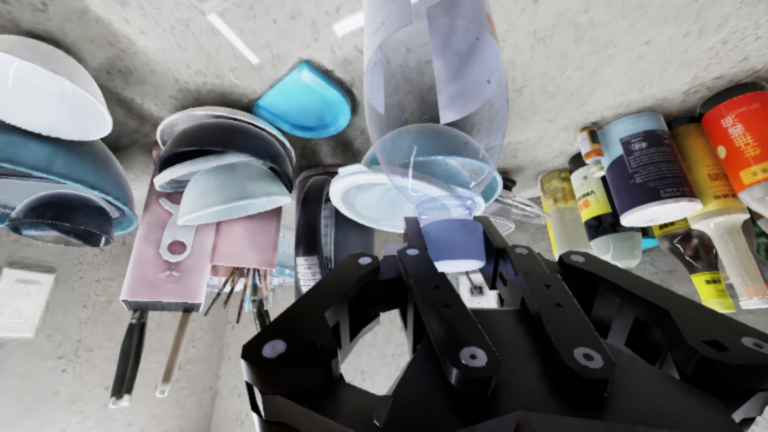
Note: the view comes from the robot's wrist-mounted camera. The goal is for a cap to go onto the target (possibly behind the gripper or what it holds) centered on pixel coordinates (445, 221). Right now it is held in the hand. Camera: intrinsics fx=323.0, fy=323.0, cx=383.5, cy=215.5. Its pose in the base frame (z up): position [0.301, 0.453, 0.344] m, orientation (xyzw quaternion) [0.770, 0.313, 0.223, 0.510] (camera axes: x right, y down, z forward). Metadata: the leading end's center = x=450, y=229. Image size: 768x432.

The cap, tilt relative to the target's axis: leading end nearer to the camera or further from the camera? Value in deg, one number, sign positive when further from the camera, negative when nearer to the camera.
-1
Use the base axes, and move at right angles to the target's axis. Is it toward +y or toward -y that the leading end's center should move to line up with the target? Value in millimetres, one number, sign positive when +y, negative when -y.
0
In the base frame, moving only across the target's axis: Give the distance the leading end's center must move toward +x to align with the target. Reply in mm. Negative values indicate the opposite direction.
-3
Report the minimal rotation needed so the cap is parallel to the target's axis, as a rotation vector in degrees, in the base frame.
[-2, -1, 0]
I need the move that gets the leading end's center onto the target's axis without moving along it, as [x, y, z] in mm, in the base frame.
[-2.6, -0.4, 0.0]
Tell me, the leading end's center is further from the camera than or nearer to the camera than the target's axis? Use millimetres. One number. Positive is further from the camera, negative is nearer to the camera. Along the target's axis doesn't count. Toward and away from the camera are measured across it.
+2
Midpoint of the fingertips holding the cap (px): x=443, y=232
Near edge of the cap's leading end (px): x=449, y=218
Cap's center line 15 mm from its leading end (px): x=452, y=259
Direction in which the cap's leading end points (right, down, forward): [-0.01, -0.93, 0.35]
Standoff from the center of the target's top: 4 mm
